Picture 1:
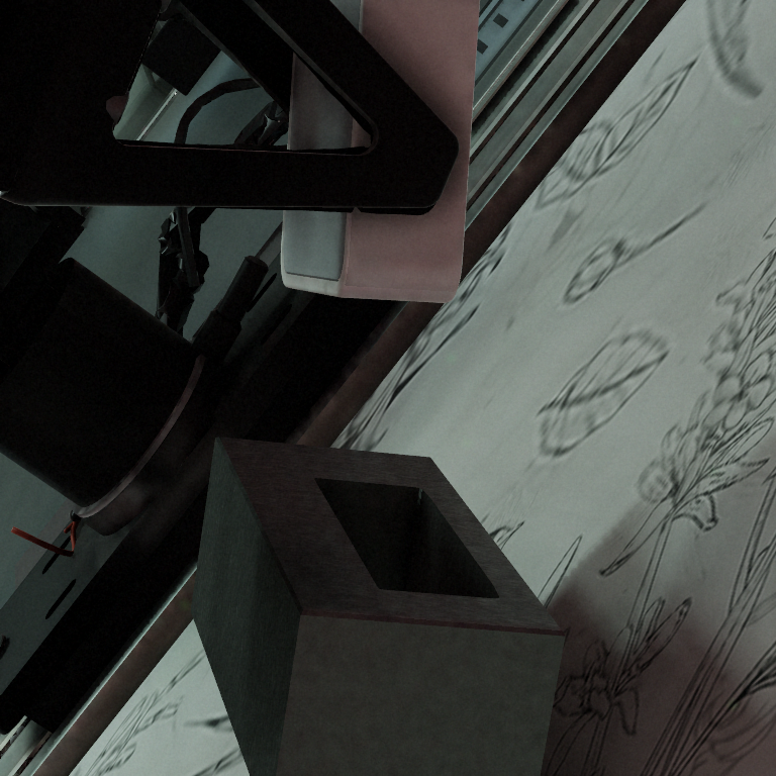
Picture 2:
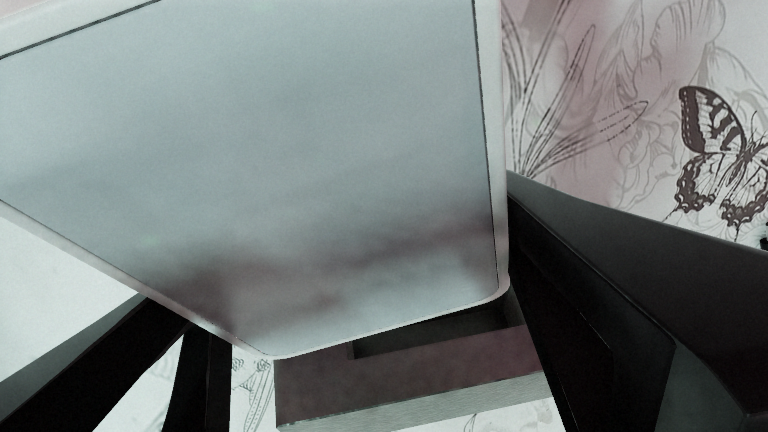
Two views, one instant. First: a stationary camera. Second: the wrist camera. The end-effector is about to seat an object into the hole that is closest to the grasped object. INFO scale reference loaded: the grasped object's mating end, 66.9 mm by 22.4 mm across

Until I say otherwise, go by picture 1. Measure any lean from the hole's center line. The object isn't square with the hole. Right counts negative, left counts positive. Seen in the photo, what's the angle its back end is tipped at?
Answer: 6°
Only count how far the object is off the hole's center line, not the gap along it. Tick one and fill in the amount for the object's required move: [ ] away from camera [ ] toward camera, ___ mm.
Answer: Toward camera, 17 mm
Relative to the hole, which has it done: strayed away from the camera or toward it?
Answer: away
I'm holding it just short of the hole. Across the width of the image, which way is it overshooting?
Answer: To the left.
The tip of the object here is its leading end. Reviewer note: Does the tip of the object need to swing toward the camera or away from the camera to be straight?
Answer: The tip needs to swing 10° away from the camera.
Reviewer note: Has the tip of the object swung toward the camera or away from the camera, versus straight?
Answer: The tip has swung 10° toward the camera.
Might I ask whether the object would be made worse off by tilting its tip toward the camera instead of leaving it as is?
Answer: Yes
